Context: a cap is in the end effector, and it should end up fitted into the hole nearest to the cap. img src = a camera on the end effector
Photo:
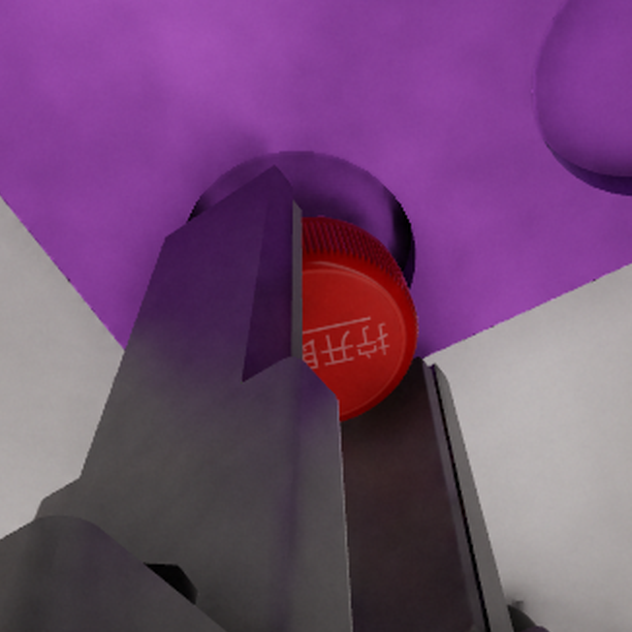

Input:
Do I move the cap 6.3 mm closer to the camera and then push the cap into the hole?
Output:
Not yet. Tilt the cap's back end 7 deg left, pivoting on its leading end. Then make that move, and push it straight in.

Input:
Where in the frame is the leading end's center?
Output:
(307, 304)

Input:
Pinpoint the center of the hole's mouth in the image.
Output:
(298, 261)

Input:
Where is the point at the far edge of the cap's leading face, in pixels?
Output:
(304, 385)

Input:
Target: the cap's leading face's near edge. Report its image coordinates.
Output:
(312, 214)

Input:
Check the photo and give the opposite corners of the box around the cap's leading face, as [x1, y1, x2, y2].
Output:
[210, 215, 403, 385]

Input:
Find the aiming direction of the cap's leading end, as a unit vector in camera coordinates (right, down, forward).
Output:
[-0.12, -0.46, 0.88]

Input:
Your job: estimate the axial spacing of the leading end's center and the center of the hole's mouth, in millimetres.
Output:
2.1

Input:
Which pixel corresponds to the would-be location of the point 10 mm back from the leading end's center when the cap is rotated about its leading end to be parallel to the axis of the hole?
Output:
(306, 340)

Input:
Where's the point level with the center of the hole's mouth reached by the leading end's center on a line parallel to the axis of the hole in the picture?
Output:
(308, 297)
